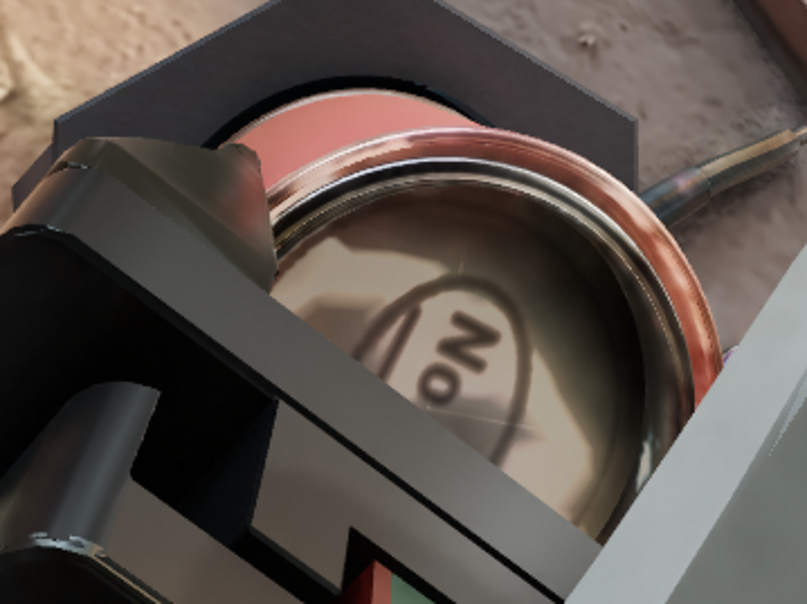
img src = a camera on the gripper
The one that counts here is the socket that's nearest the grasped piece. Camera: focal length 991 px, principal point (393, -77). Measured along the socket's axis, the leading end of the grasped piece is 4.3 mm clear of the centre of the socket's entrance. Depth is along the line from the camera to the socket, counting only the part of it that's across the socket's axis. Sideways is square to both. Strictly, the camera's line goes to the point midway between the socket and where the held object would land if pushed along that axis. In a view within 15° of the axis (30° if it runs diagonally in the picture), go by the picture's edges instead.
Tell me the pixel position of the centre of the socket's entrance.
(356, 295)
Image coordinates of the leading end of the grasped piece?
(357, 299)
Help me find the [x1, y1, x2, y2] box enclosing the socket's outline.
[134, 75, 564, 528]
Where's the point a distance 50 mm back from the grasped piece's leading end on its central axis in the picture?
(412, 401)
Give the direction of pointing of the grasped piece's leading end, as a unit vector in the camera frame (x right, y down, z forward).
[-0.19, 0.08, 0.98]
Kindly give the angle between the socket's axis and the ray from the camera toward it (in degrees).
15°
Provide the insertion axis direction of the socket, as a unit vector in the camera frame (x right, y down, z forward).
[-0.15, 0.12, 0.98]
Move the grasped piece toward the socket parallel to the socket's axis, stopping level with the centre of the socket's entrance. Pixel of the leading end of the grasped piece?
(354, 293)
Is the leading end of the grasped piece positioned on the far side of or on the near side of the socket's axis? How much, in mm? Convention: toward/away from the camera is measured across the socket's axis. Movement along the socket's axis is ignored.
0 mm
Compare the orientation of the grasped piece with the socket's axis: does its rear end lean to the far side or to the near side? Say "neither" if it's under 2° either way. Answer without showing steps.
far side
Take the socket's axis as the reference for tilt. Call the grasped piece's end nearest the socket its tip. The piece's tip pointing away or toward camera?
toward
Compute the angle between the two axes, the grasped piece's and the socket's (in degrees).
3°
